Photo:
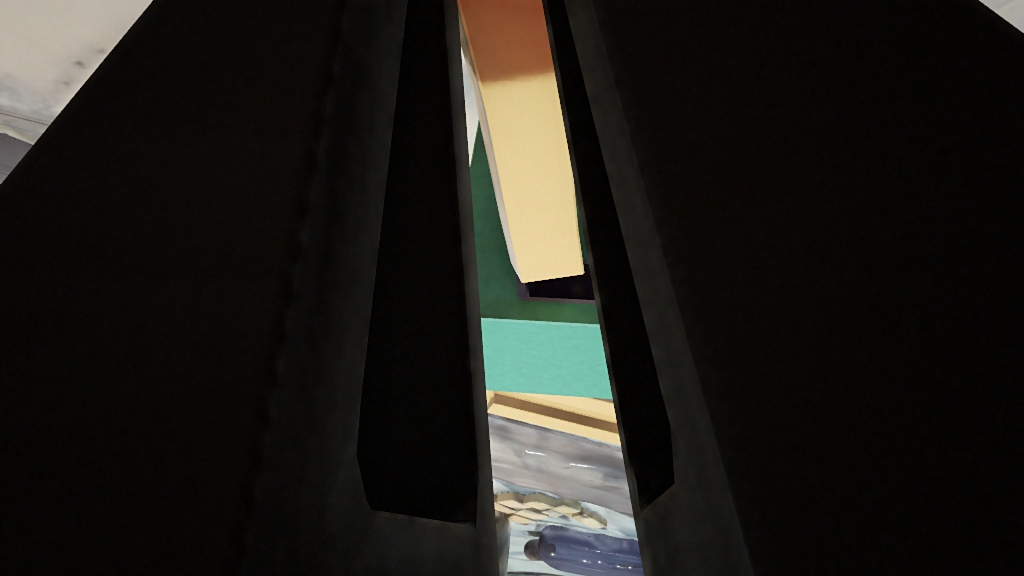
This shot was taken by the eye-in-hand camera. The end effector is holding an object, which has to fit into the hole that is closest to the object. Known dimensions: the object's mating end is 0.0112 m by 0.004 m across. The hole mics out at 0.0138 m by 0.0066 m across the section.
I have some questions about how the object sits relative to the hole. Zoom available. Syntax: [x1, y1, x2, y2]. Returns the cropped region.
[410, 90, 690, 370]
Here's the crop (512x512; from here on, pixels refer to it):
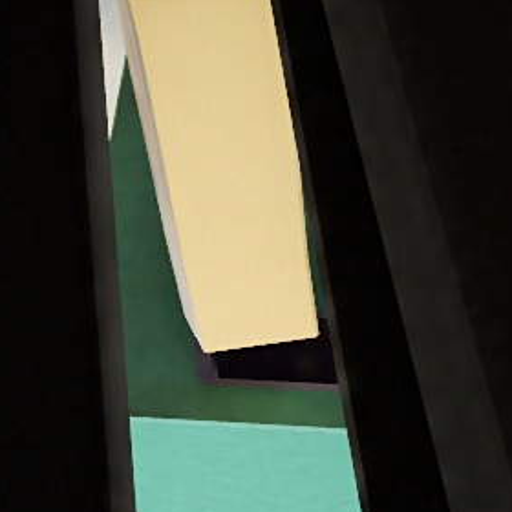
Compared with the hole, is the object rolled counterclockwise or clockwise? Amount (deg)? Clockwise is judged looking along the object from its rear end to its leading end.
counterclockwise, 12°
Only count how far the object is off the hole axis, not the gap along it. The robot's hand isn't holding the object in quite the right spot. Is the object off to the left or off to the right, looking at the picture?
It's off to the left.
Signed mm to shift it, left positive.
-1.8 mm
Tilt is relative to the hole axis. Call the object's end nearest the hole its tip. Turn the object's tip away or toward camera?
toward
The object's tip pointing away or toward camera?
away
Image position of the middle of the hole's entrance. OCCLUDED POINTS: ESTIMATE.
(276, 348)
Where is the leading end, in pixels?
(251, 326)
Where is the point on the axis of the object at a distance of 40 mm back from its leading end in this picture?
(199, 67)
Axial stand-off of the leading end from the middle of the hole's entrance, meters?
0.0045 m
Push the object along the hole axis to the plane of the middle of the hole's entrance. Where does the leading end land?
(256, 351)
